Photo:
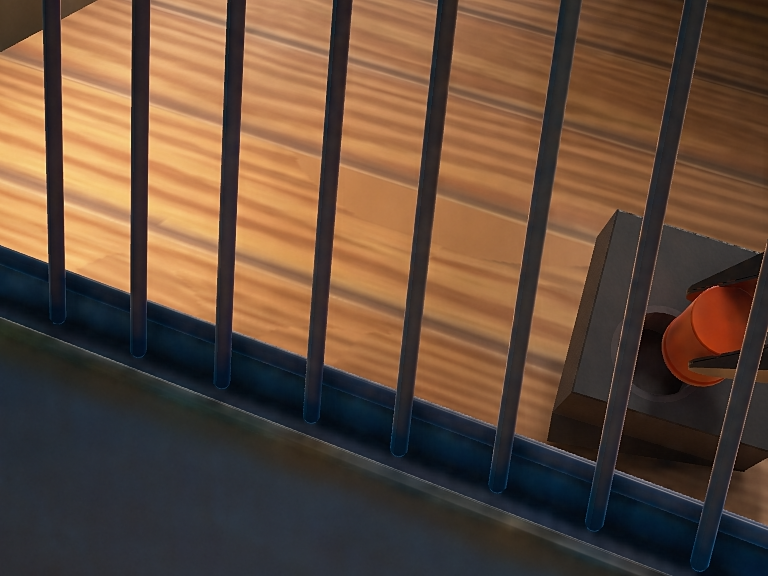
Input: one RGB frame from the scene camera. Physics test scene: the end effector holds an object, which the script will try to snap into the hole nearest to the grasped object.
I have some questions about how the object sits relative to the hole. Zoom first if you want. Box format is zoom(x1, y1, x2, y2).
zoom(498, 200, 768, 470)
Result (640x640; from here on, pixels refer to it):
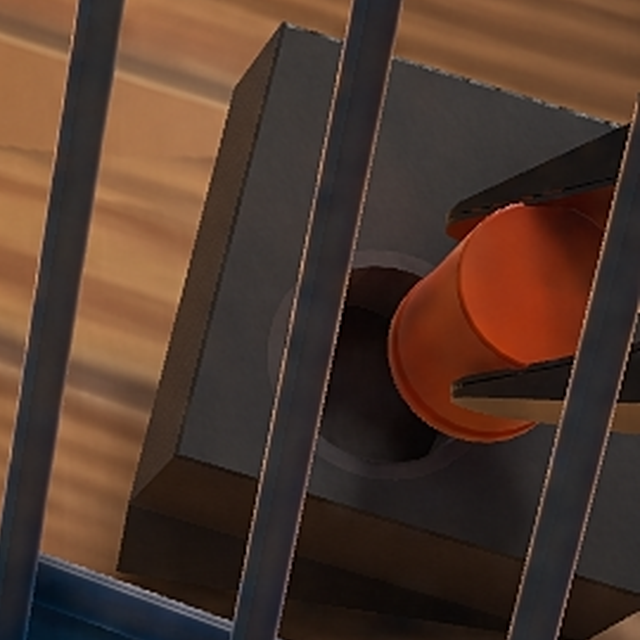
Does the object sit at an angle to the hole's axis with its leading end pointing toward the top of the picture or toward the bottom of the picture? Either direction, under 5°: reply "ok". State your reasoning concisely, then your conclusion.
Leading end at [475, 355]
20 mm back along its center line: [534, 297]
If it were straight, that would be at [540, 299]
The difference has a component of 2.4 px toward the top of the picture
At about 10.61 px/mm, that's 2.4 / 10.61 = 0.2 mm
Its back end leans asin(0.2 / 20) = 1° that way, so its leading end points toward the bottom of the picture
So: ok
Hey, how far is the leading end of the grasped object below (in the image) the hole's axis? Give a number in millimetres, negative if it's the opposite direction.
0.3
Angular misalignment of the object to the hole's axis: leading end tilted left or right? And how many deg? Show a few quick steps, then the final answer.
Leading end at [475, 355]
20 mm back along its center line: [534, 297]
If it were straight, that would be at [540, 299]
The difference has a component of 5.6 px left
At about 10.69 px/mm, that's 5.6 / 10.69 = 0.5 mm
Its back end leans asin(0.5 / 20) = 1° that way, so its leading end points right
So: Right, 1°
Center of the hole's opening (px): [383, 363]
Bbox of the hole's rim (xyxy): [284, 266, 482, 462]
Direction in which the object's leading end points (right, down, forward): [-0.08, 0.30, 0.95]
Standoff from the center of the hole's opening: 5.3 mm
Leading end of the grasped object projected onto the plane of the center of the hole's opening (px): [459, 369]
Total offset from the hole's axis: 7.6 mm
